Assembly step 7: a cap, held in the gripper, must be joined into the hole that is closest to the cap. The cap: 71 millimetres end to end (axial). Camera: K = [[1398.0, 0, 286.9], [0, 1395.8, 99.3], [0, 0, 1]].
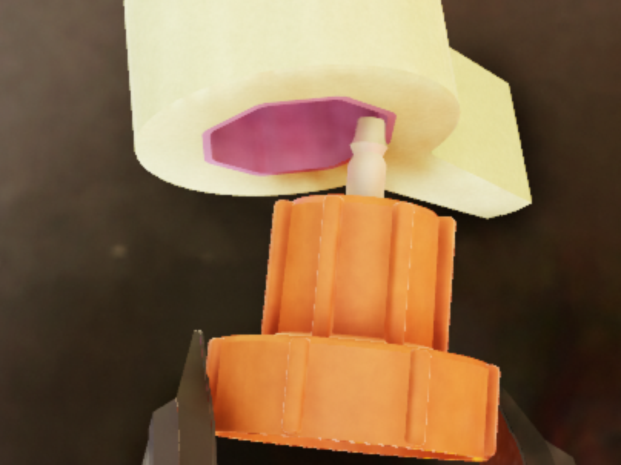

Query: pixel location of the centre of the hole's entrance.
(298, 138)
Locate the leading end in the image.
(371, 120)
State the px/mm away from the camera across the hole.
1.6
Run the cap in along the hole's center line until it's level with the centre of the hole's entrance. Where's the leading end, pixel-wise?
(369, 108)
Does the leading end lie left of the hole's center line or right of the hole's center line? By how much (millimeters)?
right, 16.8 mm
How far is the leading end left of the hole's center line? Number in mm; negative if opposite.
-16.8
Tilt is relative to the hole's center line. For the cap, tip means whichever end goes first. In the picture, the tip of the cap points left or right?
right
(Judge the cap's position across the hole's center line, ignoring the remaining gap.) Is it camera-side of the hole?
Yes.
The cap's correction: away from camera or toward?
Away from the camera.
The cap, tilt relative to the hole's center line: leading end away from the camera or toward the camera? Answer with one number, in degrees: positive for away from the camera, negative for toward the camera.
-7
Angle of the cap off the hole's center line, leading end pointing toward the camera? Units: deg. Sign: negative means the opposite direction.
+7
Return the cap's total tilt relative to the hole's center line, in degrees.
15°
